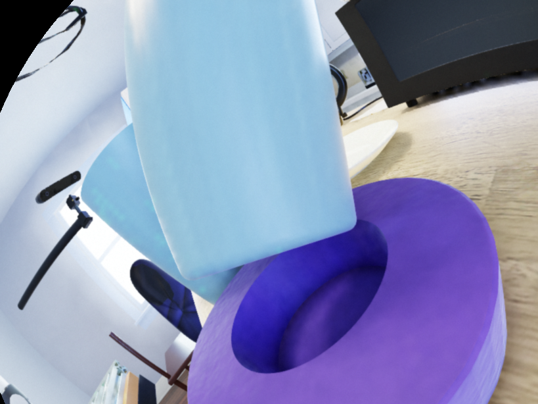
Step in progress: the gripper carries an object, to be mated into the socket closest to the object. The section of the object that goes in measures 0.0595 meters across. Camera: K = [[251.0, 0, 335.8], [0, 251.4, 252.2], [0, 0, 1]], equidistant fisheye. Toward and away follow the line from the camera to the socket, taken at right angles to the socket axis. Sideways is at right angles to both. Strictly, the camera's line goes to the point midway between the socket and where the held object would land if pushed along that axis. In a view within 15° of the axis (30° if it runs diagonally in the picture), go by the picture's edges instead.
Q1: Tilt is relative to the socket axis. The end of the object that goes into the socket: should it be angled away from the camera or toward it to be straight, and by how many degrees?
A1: Away from the camera, 19°
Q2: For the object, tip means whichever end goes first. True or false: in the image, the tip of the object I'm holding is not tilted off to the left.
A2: False
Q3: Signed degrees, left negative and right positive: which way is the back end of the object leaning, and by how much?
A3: +25°
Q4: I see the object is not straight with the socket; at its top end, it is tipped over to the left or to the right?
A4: It is tipped to the right.
